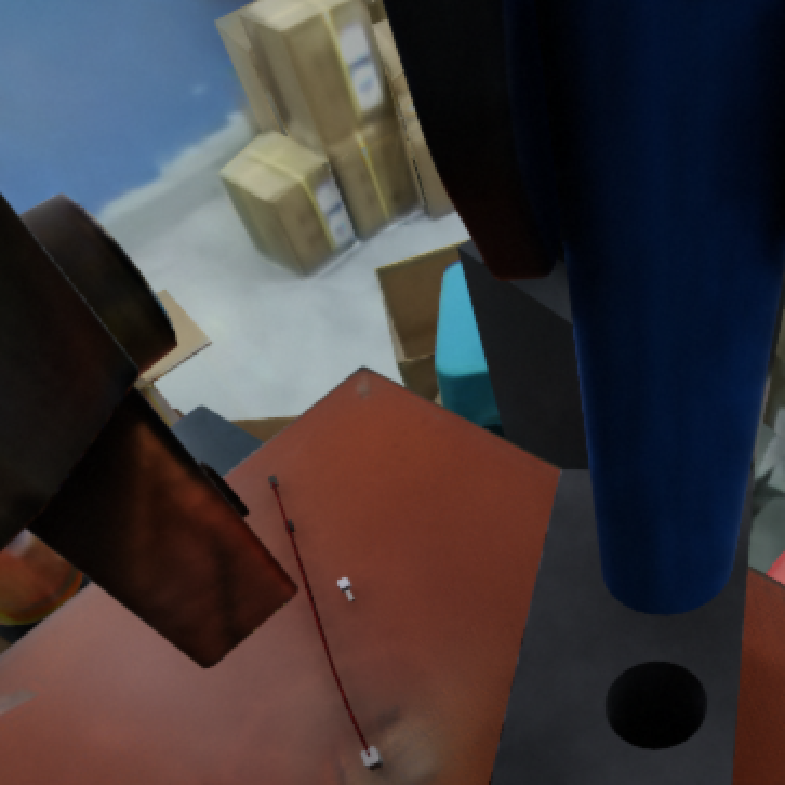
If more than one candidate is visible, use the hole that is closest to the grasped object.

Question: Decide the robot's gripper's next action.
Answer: Move the grasped object 0.9 mm to the left and 2.8 mm toward the viewer. Then push it straight in.

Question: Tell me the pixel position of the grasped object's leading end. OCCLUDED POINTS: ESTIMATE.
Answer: (666, 568)

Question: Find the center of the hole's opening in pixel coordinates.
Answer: (655, 704)

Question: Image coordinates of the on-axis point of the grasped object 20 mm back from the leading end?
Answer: (671, 367)

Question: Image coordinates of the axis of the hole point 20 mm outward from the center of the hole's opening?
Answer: (657, 610)

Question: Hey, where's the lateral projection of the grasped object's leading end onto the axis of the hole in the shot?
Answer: (657, 588)

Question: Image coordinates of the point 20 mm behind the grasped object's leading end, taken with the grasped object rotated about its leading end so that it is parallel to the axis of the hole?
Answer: (672, 367)

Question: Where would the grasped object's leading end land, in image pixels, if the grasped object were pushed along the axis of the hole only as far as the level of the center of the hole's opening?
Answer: (662, 687)
